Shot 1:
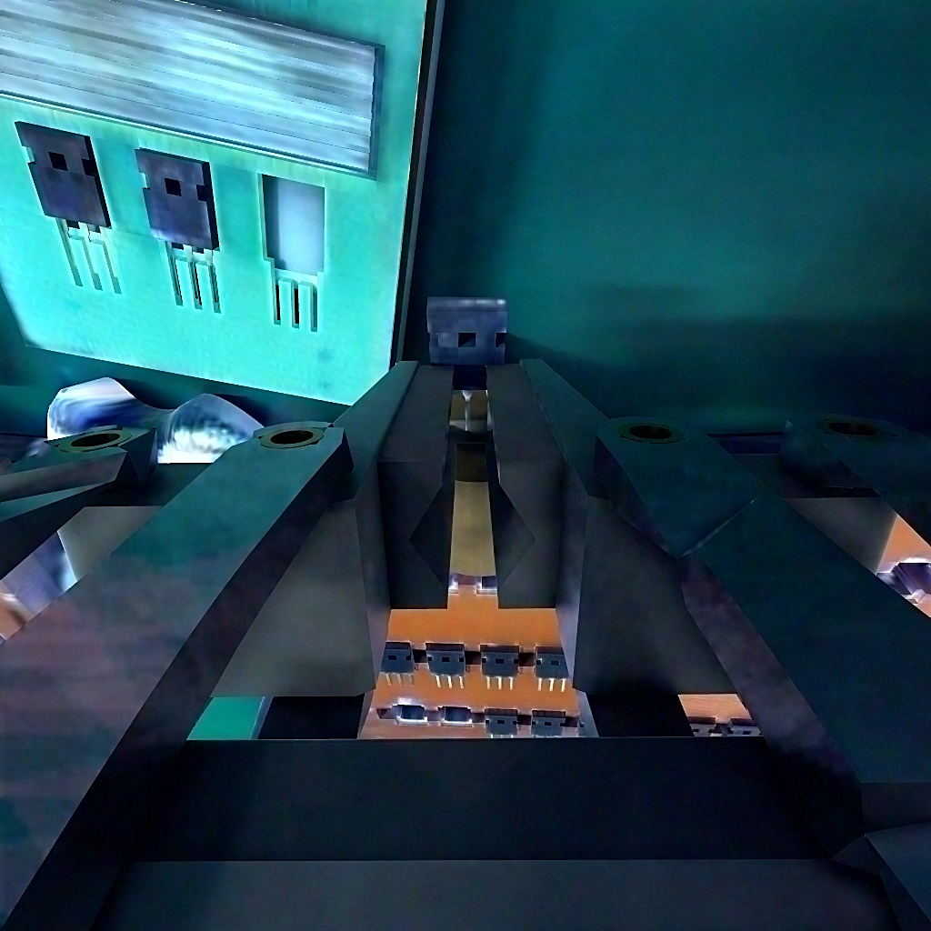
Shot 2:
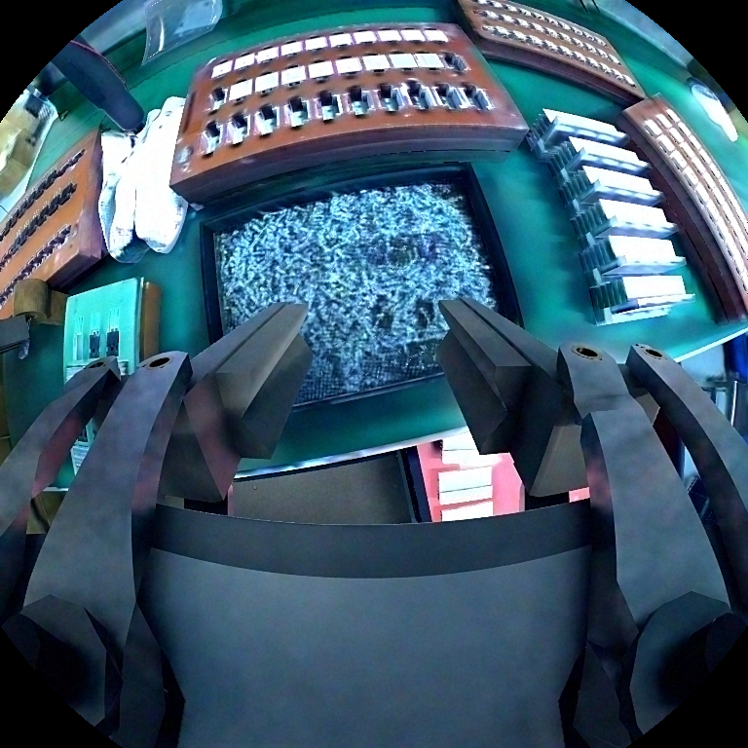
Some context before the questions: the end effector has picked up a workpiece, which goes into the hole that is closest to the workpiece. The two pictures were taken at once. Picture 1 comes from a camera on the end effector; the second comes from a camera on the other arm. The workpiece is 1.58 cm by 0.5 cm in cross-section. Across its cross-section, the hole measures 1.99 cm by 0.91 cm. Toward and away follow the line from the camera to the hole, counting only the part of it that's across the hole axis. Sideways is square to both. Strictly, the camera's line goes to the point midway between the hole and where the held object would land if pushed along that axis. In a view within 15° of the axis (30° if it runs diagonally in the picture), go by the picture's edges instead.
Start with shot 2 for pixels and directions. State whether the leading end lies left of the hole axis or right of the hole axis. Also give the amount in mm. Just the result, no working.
1.5 mm left
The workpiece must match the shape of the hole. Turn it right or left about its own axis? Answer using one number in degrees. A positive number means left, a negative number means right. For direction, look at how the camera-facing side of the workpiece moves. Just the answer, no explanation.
-2
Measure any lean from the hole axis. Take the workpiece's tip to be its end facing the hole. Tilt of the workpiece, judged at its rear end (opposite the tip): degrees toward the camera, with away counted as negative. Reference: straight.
4°
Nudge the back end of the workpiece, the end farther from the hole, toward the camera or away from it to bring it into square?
Away from it
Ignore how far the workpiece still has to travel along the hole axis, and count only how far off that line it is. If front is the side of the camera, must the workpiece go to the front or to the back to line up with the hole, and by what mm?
To the back, 3.9 mm.
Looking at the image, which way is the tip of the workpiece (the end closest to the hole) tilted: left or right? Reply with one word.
right
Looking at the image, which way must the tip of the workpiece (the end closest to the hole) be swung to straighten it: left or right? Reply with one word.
left
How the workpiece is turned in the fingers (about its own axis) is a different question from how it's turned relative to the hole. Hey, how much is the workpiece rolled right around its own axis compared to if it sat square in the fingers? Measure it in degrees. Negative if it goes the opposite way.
1
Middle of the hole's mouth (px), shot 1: (479, 431)
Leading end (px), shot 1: (467, 430)
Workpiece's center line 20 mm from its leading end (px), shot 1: (467, 369)
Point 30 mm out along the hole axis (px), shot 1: (476, 322)
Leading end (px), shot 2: (28, 320)
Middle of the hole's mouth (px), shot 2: (29, 319)
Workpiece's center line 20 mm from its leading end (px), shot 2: (25, 339)
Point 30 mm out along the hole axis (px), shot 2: (30, 348)
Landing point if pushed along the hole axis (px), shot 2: (28, 317)
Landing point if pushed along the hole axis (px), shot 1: (468, 438)
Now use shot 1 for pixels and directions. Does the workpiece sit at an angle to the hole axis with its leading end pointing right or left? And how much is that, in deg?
1° left
